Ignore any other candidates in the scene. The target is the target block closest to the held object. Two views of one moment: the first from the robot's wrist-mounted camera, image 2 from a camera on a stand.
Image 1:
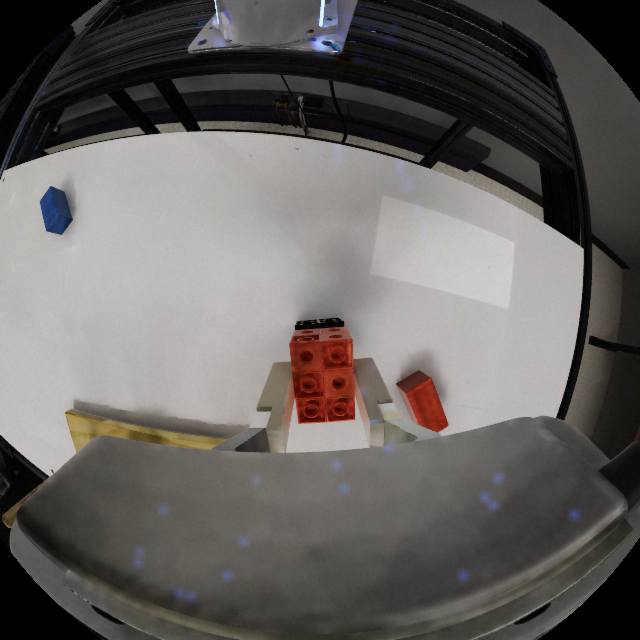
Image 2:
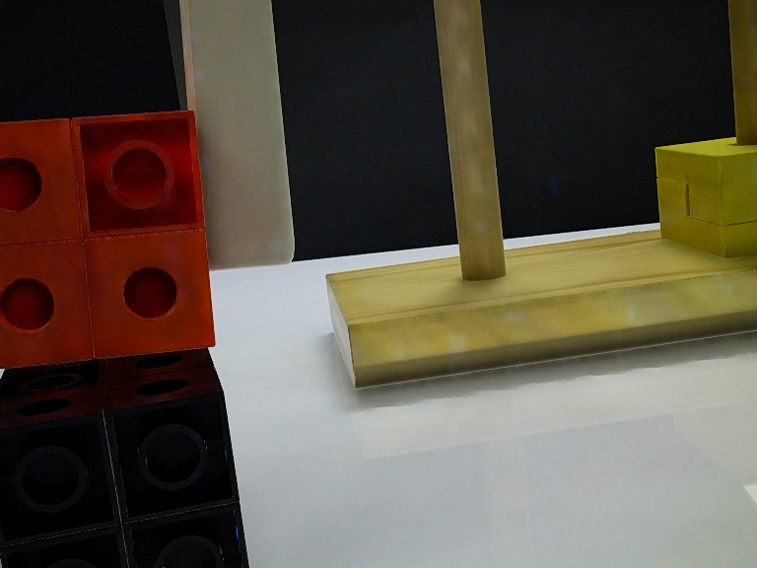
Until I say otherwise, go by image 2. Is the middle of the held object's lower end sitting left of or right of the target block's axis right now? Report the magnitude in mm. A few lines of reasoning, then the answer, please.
Leading end at (102, 339), target block at (104, 370)
Gap along the axis ≈ 5.1 mm
Pushed straight on, it lands at (106, 366)
Its miss has a component of 2.6 px right
Scale that way ≈ 5.63 px/mm
Offset = 2.6 / 5.63 = 0.5 mm
Answer: Right, 0.5 mm
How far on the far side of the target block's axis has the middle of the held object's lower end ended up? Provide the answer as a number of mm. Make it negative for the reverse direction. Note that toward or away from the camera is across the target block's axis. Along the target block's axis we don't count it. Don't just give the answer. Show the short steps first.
Image 2: leading end at (102, 339), target block at (104, 370)
Image 1: leading end at (323, 364), target block at (322, 358)
Let g be the gap along the axis, d the offset away from image 2's camera, and s the offset to the right in image 2
s ≈ 0.5 mm
In image 2 it looks 5.7 mm out along the axis: 0.97 g + 0.22 d = 5.7
In image 1 it looks 4.2 mm out along the axis: 0.23 g + 0.96 d - 0.14 s = 4.2
Solving: g = 5.1 mm, d = 3.2 mm
Answer: 3.2
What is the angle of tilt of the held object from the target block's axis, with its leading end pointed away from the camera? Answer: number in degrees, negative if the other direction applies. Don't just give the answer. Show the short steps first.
If it were straight, the held object would be seen about 79° from end-on
It's seen about 84° from end-on
Its tail end leans 84 - 79 = 5° away from the camera, so its leading end points toward the camera
Answer: -5
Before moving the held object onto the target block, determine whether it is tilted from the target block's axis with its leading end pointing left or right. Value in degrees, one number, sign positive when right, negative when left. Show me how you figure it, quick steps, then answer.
Leading end at (102, 339)
30 mm back along its center line: (85, 175)
If it were straight, that would be at (75, 177)
The difference has a component of 10.7 px right
At about 5.71 px/mm, that's 10.7 / 5.71 = 1.9 mm
Its tail end leans asin(1.9 / 30) = 4° that way, so its leading end points left
Answer: -4
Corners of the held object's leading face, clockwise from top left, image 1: (294, 330), (346, 326), (349, 395), (301, 399)
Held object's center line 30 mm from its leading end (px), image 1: (323, 379)
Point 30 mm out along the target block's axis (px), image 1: (325, 368)
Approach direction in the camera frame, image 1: [-0.06, -0.08, 1.00]
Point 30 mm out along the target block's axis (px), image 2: (77, 207)
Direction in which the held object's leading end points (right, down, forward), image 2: [0.08, 0.99, 0.08]
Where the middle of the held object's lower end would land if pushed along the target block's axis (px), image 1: (322, 363)
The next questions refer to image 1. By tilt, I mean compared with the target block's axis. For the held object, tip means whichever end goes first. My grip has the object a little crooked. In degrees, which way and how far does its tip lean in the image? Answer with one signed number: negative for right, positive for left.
-3°
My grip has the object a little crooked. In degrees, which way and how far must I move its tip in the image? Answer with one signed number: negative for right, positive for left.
3°
